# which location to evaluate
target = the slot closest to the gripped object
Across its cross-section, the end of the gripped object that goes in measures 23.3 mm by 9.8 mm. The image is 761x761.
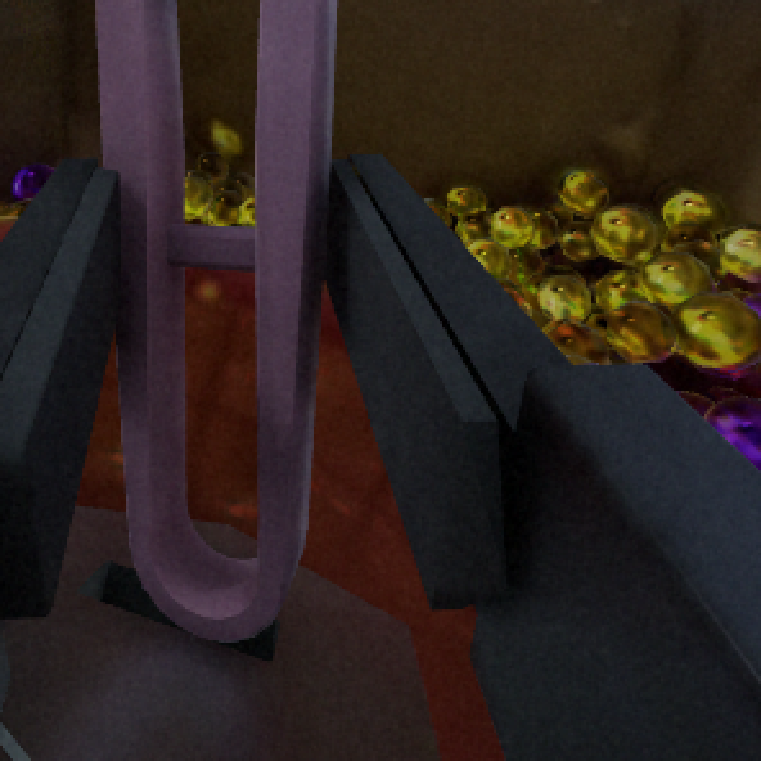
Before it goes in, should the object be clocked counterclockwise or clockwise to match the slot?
counterclockwise

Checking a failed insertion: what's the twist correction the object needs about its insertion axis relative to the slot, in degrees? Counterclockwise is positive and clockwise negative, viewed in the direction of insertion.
9.1°

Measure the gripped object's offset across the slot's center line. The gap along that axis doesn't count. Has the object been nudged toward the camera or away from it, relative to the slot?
Toward it

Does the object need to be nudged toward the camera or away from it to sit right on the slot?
Away from it

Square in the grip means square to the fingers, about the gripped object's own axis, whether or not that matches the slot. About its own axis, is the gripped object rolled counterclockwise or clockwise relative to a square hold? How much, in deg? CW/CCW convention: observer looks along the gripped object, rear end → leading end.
Clockwise, 22.4°

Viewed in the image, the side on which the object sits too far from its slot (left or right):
Right

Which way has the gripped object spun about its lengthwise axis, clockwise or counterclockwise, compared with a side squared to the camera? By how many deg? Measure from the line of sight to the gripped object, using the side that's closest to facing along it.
Clockwise, 21.9°

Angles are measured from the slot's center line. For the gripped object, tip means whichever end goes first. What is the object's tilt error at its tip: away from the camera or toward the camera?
The tip is off by 16.0° away from the camera.

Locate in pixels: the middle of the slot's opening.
(181, 606)

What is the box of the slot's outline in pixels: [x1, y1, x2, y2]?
[75, 560, 280, 663]

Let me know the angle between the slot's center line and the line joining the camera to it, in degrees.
67.2°

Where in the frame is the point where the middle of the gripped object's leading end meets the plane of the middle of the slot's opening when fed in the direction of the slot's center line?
(216, 628)

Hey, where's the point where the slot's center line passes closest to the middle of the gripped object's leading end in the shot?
(184, 589)
